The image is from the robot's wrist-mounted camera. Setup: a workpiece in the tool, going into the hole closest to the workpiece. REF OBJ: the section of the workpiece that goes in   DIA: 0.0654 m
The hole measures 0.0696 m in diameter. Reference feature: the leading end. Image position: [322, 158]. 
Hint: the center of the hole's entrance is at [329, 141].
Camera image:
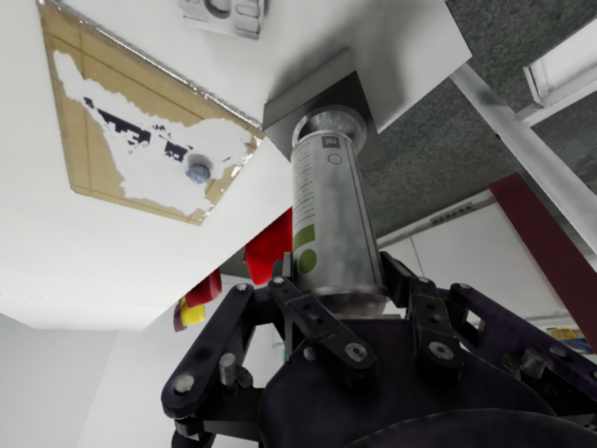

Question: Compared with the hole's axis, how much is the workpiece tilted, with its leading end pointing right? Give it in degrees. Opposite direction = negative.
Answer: 0
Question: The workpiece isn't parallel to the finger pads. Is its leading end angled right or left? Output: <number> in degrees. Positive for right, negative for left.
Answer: -1
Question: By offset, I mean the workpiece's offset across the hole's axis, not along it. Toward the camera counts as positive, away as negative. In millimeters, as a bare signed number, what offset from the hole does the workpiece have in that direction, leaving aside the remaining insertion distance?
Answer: 4.5
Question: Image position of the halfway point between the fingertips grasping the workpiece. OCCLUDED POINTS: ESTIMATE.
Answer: [333, 261]
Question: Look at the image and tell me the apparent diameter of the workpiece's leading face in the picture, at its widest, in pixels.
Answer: 65 px
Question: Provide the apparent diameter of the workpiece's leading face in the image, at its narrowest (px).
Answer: 50 px
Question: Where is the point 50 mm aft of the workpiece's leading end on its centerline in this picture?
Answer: [327, 196]
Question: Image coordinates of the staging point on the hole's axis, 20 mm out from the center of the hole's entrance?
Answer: [331, 153]
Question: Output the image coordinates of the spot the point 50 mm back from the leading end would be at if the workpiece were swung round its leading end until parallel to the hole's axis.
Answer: [327, 196]
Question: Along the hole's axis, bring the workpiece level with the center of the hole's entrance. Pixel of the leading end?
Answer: [320, 139]
